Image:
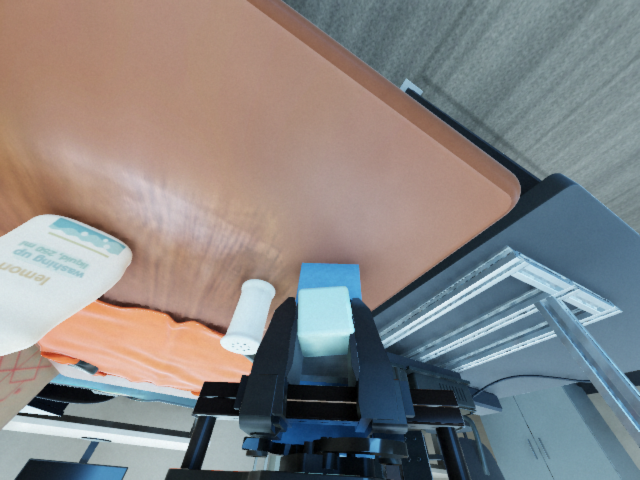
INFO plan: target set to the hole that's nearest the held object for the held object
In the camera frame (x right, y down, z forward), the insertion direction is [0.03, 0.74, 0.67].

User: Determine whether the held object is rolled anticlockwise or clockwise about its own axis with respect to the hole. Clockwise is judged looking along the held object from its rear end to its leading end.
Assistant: Anticlockwise

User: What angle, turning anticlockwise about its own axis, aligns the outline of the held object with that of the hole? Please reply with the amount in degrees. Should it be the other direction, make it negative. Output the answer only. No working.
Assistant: -7

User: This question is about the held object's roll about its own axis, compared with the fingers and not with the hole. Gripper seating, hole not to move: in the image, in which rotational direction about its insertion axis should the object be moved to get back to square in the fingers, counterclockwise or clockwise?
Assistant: Clockwise

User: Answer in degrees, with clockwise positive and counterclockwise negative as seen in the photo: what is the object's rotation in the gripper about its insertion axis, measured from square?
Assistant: -5°

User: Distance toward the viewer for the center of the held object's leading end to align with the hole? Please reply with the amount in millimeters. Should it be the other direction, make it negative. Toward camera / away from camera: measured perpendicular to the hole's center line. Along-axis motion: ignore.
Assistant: 4.5
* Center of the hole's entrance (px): (327, 346)
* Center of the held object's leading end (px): (325, 332)
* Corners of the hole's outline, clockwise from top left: (304, 320), (352, 323), (355, 378), (297, 374)
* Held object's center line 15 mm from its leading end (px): (325, 318)
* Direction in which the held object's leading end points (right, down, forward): [0.04, 0.73, 0.68]
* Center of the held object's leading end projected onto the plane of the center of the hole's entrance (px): (326, 338)
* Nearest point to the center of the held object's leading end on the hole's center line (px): (327, 340)
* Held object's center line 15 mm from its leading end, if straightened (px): (325, 318)
